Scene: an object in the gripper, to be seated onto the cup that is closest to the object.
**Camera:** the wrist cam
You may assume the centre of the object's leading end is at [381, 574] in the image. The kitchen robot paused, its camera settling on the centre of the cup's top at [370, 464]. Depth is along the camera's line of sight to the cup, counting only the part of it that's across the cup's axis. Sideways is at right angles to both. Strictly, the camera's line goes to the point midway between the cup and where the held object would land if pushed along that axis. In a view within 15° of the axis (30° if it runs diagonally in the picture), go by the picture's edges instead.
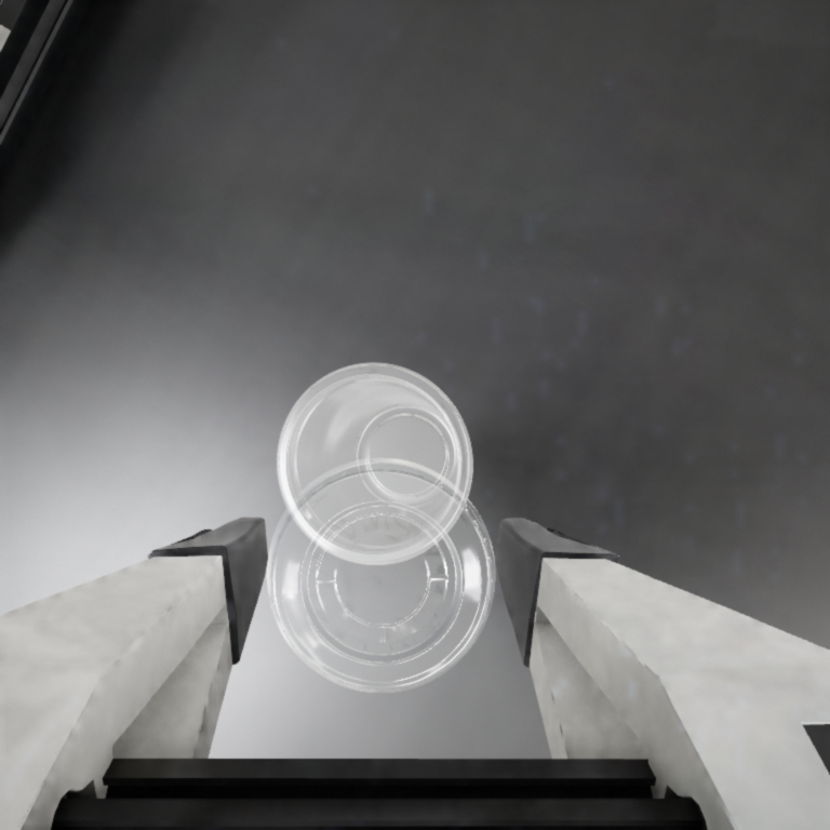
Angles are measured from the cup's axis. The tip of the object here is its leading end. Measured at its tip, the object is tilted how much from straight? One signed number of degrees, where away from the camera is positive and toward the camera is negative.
+13°

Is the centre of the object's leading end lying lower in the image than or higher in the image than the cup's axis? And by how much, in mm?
21.8 mm lower

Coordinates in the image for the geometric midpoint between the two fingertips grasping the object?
[382, 560]

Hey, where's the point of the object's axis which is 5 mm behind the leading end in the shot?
[381, 578]

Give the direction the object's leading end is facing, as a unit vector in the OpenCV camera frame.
[-0.04, 0.02, 1.00]

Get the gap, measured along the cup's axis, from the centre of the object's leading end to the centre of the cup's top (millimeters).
6.9

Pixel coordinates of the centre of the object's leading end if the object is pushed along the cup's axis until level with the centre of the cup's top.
[389, 568]
